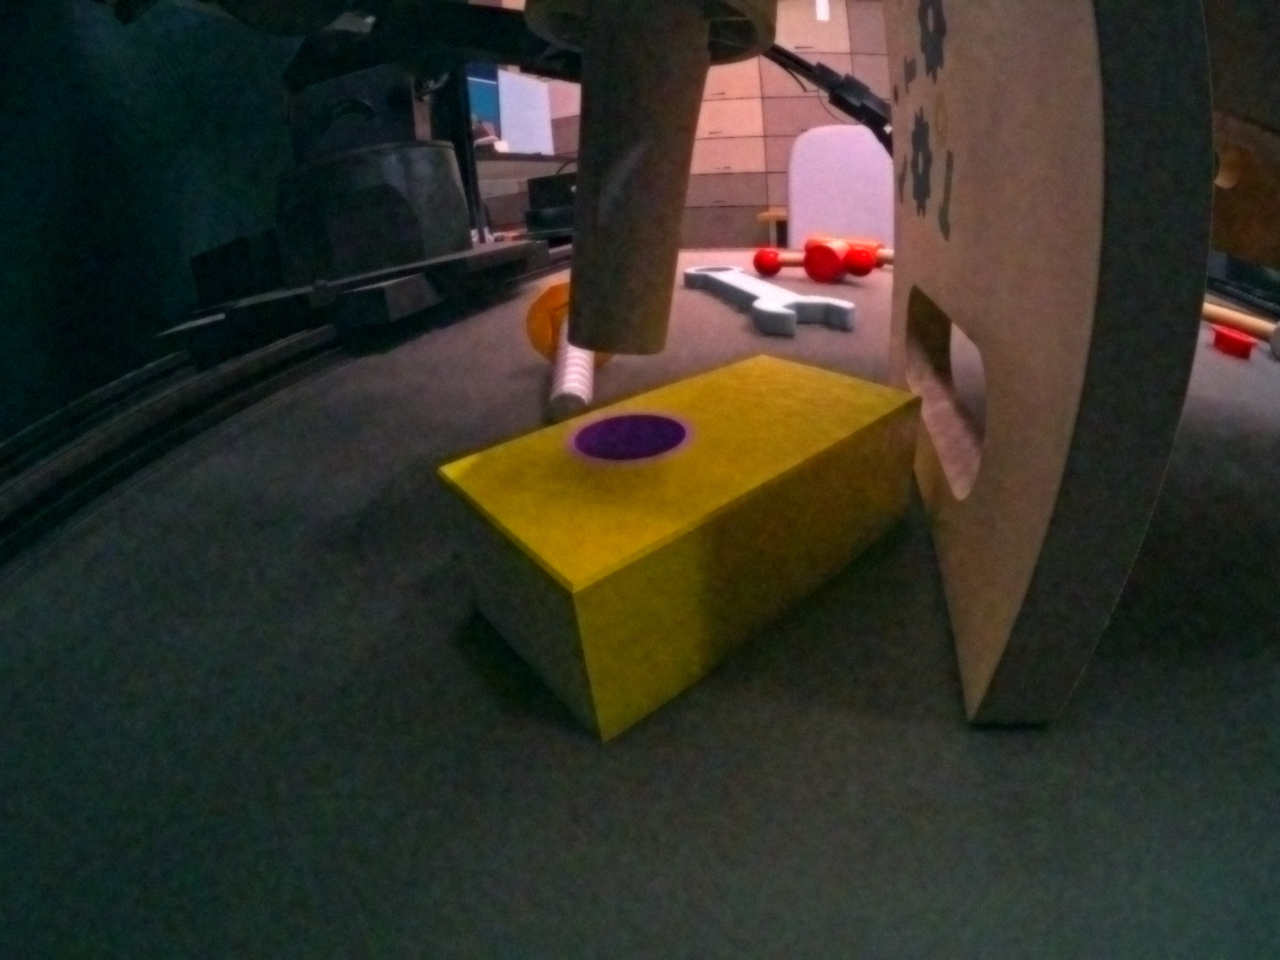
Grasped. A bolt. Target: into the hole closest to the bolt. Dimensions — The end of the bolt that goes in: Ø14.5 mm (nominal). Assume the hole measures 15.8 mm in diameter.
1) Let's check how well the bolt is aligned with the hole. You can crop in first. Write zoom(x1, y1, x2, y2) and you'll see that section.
zoom(300, 0, 900, 600)
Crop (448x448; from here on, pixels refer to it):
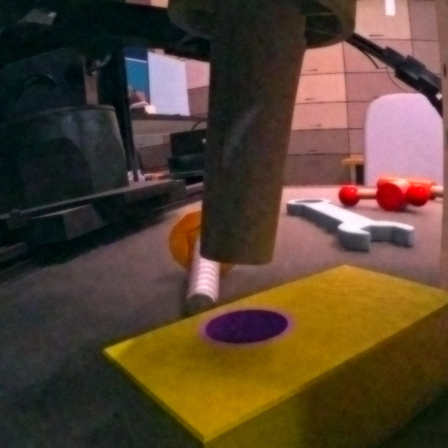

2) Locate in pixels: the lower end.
x=236, y=258

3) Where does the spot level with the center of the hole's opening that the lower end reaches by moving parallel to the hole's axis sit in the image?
x=241, y=318

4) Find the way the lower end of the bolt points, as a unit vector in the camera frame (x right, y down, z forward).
[-0.10, 0.92, 0.39]

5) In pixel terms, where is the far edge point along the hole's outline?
x=244, y=310

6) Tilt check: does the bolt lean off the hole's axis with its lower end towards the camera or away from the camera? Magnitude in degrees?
Towards, 4.5°

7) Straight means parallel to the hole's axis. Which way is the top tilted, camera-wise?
Away from the camera.

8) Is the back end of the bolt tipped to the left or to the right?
right

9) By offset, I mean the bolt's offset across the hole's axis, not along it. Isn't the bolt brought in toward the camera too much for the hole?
No

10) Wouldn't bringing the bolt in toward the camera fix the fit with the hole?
Yes

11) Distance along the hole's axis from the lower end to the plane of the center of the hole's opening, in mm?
12.3 mm

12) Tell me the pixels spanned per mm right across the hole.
5.3
